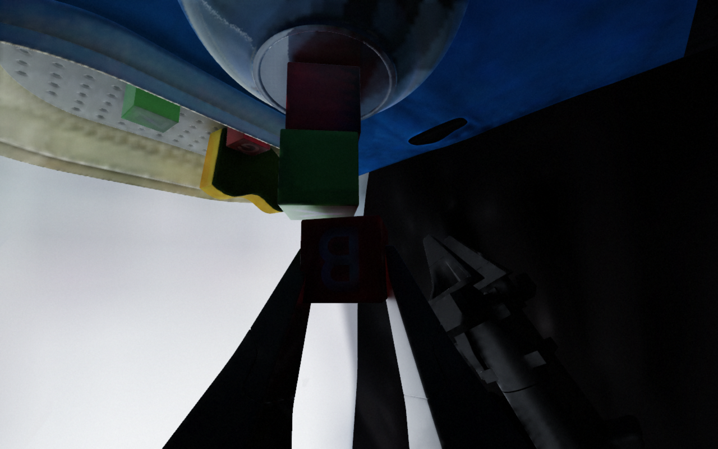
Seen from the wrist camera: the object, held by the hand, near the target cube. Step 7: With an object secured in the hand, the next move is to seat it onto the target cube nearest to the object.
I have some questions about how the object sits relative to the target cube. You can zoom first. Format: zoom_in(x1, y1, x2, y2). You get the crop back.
zoom_in(240, 150, 470, 380)
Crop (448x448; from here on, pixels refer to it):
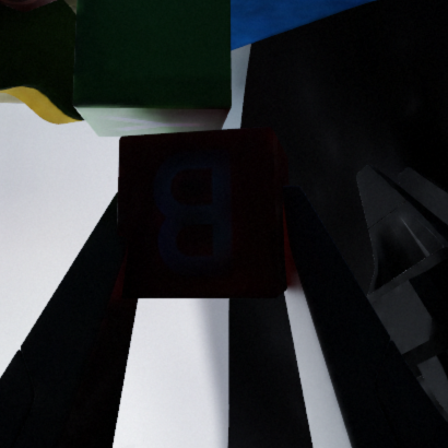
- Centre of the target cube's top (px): x=156, y=124
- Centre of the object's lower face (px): x=211, y=146
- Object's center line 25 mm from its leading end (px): x=212, y=268
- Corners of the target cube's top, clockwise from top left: x=70, y=106, x=232, y=108, x=219, y=138, x=96, y=137
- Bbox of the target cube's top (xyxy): [70, 106, 232, 138]
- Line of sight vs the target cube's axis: 78 degrees
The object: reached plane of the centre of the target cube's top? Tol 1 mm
No
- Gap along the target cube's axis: 4.7 mm
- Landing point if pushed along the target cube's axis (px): x=211, y=124
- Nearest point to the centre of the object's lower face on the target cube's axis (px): x=155, y=146
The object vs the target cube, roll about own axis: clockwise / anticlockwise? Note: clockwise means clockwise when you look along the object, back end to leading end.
Anticlockwise
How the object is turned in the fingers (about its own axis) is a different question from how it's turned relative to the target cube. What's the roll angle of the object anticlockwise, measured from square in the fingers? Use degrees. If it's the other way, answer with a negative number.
12
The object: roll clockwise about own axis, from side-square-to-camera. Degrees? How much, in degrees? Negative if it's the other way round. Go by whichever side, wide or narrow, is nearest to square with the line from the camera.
-14
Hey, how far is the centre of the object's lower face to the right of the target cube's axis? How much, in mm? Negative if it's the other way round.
11.8
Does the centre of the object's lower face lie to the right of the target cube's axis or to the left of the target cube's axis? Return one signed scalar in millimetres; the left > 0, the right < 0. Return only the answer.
-11.8
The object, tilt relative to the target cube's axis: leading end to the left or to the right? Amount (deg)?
0 degrees
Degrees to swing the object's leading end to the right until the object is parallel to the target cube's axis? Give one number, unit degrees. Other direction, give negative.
0
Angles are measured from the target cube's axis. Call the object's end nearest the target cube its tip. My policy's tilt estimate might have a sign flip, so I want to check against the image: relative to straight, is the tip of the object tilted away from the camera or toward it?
The tip is tilted away from the camera.
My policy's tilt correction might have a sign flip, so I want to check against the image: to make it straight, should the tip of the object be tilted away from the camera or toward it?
The tip should be tilted toward the camera.
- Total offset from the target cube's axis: 11.8 mm
